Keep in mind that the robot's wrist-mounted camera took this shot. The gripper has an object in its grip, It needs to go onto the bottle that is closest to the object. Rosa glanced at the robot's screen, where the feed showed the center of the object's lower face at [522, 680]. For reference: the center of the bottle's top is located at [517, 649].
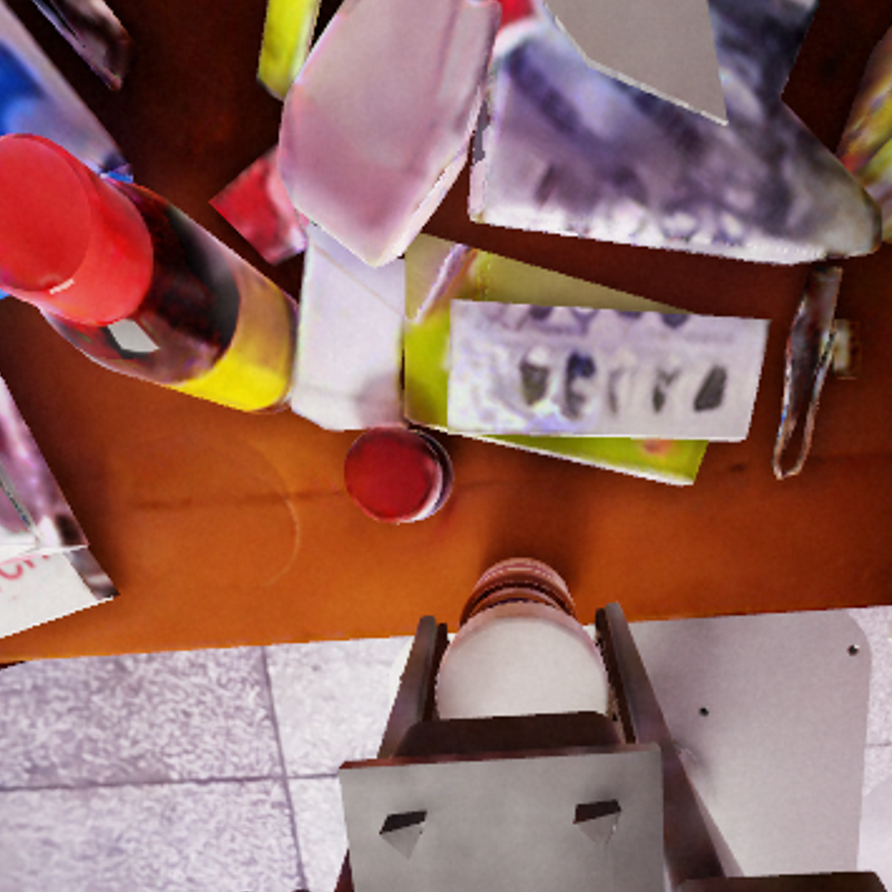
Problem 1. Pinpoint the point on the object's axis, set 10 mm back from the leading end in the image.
[522, 698]
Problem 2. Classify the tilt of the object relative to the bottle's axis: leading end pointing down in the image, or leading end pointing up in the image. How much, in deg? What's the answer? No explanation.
5° up
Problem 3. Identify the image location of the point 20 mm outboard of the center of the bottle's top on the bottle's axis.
[515, 668]
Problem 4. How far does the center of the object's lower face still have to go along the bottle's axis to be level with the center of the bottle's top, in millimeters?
Can't tell exactly when looking along the axis: roughly 19 to 37 mm. A look from the side would settle it.
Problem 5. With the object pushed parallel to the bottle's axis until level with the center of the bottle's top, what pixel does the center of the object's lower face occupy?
[523, 649]
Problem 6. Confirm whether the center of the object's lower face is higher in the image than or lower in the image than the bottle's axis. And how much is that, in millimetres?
0.1 mm lower
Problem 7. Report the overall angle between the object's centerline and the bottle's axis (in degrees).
5
